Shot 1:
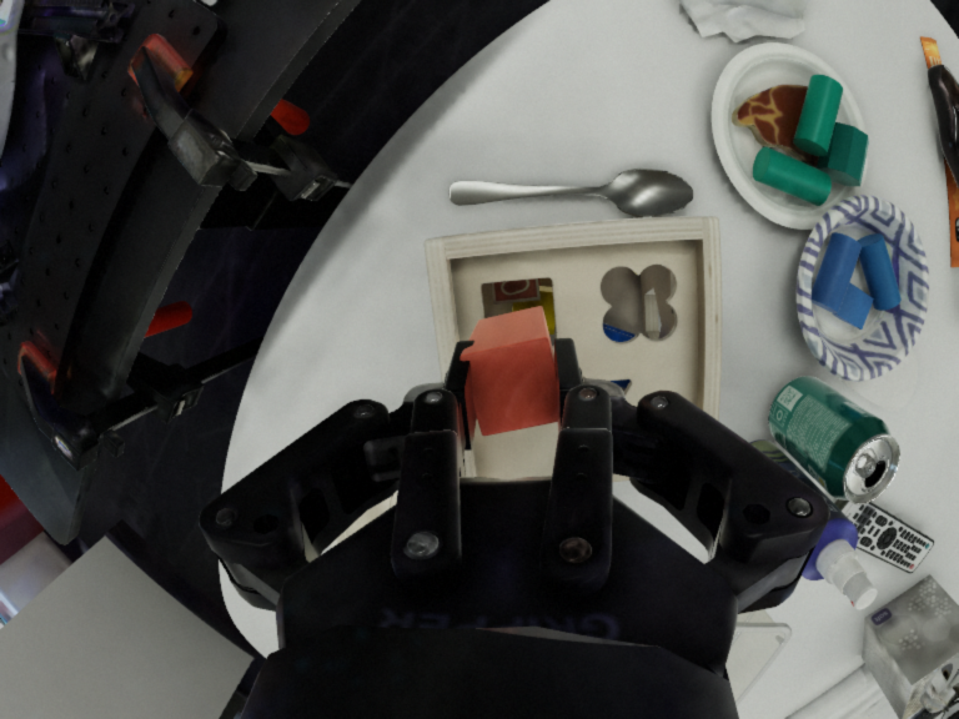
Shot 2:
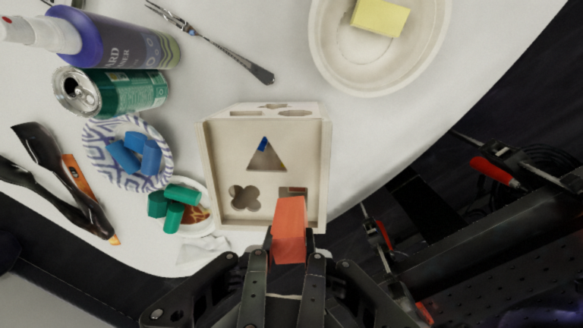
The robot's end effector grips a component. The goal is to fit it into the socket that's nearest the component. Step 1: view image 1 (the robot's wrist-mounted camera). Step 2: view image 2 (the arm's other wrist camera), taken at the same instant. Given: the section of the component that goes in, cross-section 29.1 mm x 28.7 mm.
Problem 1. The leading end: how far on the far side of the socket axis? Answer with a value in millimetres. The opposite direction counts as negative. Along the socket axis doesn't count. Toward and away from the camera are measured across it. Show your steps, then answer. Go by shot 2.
Leading end at (292, 207), socket at (293, 199)
Gap along the axis ≈ 26.7 mm
Pushed straight in, it lands at (294, 194)
Its miss has a component of 5.3 px closer to the camera
Scale that way ≈ 0.7 px/mm
Offset = 5.3 / 0.7 = 7.6 mm
Answer: -7.6
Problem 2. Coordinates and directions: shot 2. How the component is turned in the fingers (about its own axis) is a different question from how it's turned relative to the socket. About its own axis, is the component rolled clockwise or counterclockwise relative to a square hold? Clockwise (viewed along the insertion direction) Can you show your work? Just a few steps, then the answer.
Across its leading end, its midline runs from (279, 209) to (305, 206)
Square in the fingers, that would run from (279, 206) to (306, 208)
So it's rolled about 11° counterclockwise
Answer: counterclockwise
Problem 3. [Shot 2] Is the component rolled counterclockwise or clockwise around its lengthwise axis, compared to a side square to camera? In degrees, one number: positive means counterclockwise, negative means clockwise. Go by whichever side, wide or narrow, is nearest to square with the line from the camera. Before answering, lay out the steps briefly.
Across its leading end, its midline runs from (279, 209) to (305, 206)
Square to the camera, that would run from (279, 206) to (305, 208)
So it's rolled about 13° counterclockwise
Answer: 13
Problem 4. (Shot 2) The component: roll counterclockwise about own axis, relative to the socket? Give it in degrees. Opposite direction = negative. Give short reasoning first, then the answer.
Across its leading end, its midline runs from (279, 209) to (305, 206)
Matched to the socket, that would run from (279, 207) to (306, 207)
So it's rolled about 9° counterclockwise
Answer: 9
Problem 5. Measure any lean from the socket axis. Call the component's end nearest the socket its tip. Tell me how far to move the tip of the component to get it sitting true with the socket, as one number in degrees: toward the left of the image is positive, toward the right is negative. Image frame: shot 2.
-2°
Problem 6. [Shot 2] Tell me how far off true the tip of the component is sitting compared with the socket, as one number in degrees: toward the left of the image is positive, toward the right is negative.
2°
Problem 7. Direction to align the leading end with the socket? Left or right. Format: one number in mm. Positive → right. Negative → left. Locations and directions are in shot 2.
-0.6
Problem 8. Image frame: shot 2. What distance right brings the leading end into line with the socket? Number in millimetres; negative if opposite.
-0.6
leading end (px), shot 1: (517, 343)
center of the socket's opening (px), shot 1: (519, 315)
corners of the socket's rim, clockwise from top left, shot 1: (480, 283), (552, 277), (557, 347), (487, 353)
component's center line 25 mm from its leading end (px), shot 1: (516, 359)
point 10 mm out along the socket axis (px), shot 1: (519, 319)
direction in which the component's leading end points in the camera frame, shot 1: [0.10, -0.27, 0.96]
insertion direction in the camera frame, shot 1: [0.08, -0.27, 0.96]
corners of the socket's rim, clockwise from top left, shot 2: (278, 186), (307, 187), (307, 211), (279, 210)
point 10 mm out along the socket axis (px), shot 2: (292, 204)
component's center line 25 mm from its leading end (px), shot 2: (291, 223)
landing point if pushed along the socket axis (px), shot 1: (517, 331)
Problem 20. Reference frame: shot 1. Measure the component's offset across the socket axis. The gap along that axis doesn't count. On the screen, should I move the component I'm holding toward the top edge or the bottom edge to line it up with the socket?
top
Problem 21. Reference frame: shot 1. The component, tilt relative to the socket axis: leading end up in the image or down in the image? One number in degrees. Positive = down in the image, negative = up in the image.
0
